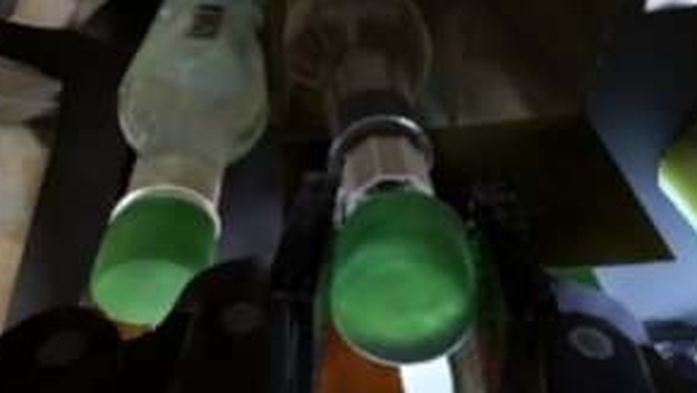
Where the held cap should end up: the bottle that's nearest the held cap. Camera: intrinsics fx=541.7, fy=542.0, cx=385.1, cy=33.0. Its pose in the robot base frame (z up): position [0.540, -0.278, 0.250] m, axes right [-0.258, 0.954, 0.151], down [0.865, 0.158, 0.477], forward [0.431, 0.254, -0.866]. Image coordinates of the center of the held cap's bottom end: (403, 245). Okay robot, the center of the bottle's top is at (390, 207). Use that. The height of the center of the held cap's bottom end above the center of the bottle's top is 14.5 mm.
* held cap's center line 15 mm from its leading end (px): (404, 304)
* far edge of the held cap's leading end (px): (412, 297)
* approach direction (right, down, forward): [-0.15, -0.48, 0.87]
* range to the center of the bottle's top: 12.8 cm
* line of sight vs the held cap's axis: 39°
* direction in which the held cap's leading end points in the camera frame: [0.03, -0.30, 0.95]
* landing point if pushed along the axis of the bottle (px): (392, 191)
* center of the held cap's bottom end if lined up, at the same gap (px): (402, 262)

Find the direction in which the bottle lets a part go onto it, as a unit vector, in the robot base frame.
[0.00, 0.00, -1.00]

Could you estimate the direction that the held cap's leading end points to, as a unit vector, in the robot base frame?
[0.14, 0.22, -0.97]

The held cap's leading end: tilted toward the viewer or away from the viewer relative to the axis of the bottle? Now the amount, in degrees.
away, 13°

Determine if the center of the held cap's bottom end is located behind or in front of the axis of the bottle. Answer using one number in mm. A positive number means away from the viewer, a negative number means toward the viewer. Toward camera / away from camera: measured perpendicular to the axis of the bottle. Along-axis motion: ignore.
-4.7

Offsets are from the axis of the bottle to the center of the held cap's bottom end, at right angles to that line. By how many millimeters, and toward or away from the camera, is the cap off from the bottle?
4.7 mm toward the camera.

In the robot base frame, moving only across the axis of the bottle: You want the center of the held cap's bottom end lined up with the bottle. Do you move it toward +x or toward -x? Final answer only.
+x

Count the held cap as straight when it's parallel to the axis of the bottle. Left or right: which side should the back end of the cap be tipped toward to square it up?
Right

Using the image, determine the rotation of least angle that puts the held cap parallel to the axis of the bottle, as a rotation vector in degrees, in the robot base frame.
[-13, 8, 0]
